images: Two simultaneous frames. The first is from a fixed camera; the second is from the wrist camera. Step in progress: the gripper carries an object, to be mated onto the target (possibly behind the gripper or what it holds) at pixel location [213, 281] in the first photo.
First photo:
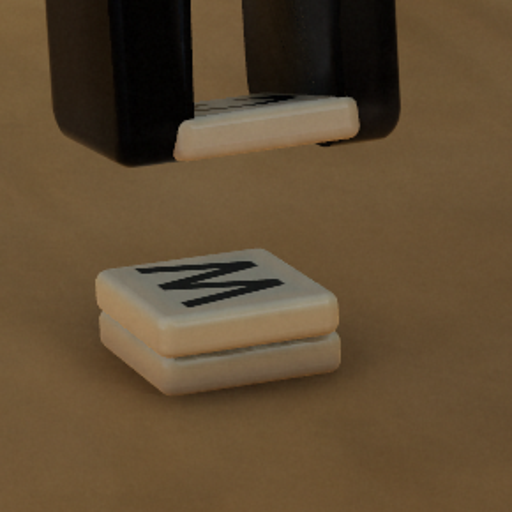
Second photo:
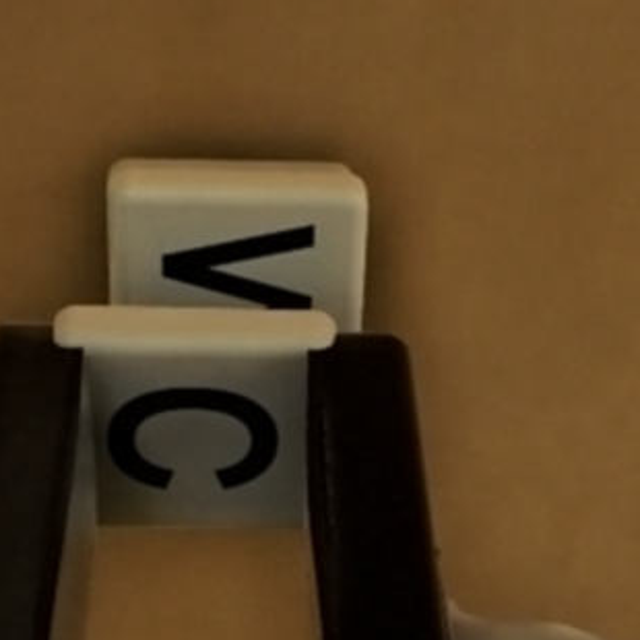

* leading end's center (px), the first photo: (238,145)
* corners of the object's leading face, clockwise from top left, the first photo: (115,154), (291,129), (365,137), (180,163)
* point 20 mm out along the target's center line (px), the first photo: (205,83)
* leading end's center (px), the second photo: (194,400)
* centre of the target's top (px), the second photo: (239,302)
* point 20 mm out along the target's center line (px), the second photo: (238,458)
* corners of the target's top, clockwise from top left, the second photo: (111,189), (370,194), (358,406), (116,403)
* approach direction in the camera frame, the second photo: [-0.05, -0.56, 0.83]
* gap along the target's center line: 13 mm
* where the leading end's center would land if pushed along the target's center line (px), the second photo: (198,300)
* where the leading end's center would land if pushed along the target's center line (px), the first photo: (243,277)
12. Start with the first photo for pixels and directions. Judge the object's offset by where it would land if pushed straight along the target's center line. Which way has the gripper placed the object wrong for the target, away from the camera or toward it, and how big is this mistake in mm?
Away from the camera, 1 mm.
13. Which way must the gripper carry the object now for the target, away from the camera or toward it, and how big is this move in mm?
Toward the camera, 1 mm.
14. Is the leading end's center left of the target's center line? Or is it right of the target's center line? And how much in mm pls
right, 3 mm
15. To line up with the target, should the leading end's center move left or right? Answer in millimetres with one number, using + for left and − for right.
+3
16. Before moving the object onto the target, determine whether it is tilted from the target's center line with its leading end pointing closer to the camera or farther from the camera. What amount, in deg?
closer, 10°
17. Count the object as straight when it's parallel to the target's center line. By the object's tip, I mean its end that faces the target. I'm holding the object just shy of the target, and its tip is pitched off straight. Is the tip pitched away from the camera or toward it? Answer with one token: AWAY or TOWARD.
TOWARD
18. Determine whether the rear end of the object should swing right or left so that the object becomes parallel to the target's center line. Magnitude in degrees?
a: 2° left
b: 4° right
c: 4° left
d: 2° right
b
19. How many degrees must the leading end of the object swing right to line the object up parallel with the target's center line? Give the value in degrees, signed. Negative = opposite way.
-4
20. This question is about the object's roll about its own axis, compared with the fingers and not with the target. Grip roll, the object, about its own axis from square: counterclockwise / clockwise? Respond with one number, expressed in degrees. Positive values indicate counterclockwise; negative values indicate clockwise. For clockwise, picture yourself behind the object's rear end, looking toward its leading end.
-1
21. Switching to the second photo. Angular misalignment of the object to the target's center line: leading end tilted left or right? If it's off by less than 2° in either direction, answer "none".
none
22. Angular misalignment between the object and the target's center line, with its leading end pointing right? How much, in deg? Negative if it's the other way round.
0
